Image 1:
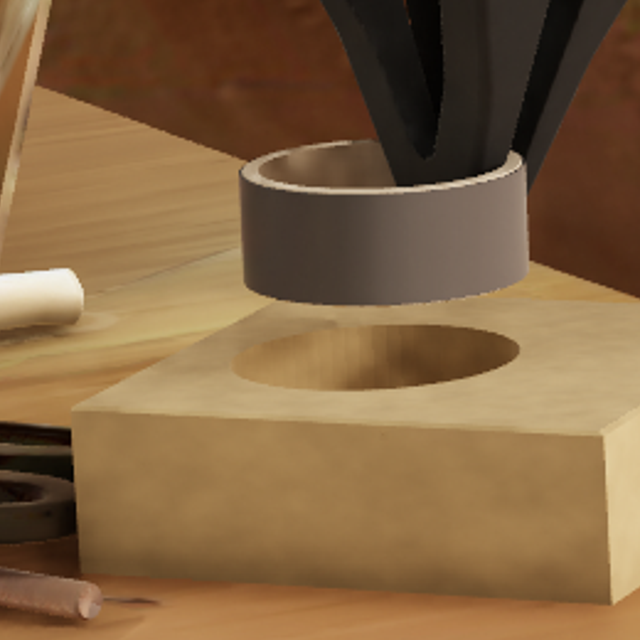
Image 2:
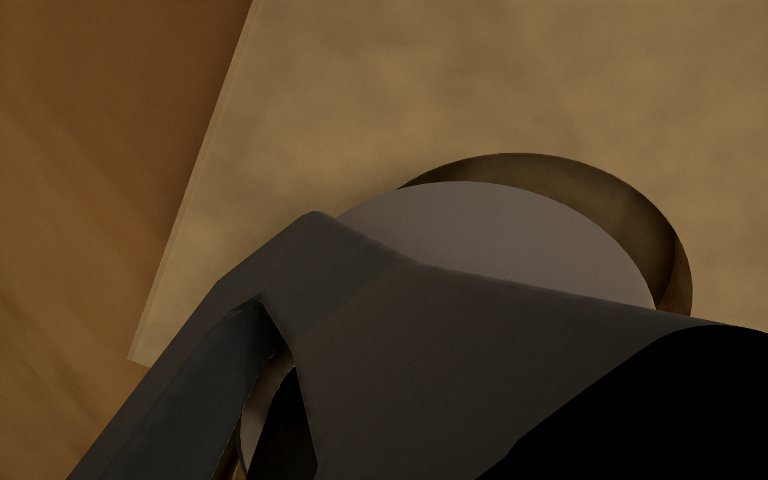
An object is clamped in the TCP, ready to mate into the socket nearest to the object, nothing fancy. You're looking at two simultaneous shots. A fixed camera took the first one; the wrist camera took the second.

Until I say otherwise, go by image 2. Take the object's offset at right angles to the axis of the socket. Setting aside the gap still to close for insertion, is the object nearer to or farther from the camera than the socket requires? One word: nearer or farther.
nearer
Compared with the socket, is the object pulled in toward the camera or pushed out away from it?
Pulled in
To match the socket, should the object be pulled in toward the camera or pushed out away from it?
Pushed out
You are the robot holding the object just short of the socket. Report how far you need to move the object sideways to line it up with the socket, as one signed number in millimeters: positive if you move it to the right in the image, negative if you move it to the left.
+6 mm
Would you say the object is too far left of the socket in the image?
Yes
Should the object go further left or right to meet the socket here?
right
